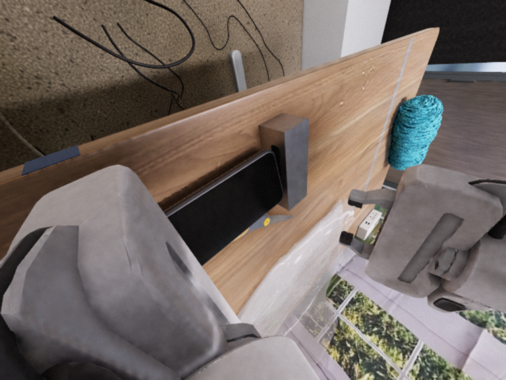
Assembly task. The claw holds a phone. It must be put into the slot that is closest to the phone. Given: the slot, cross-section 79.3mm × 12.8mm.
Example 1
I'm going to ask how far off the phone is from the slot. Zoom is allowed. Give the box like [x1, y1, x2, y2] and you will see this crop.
[140, 90, 320, 270]
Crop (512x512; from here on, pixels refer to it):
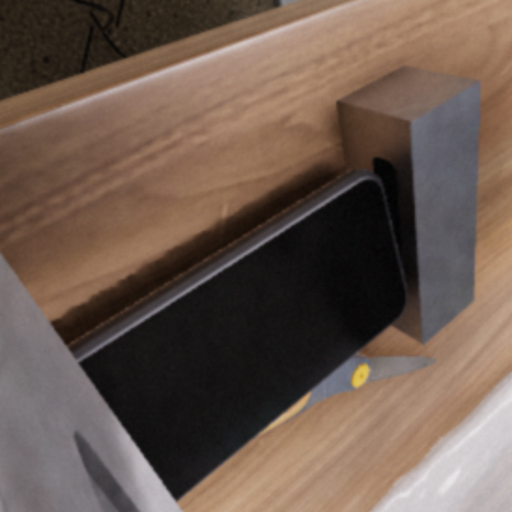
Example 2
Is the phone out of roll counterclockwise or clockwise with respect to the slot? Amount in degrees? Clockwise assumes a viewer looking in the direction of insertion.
9° counterclockwise
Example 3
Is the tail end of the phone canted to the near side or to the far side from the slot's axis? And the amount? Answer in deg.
1° to the far side
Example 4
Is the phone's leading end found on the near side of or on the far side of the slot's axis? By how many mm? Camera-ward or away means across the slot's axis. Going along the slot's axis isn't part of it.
3.3 mm to the near side
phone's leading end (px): (391, 238)
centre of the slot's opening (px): (390, 239)
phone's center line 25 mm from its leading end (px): (350, 268)
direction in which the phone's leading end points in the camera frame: [0.74, -0.53, 0.42]
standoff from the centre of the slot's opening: 1.9 mm
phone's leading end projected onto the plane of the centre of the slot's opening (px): (394, 236)
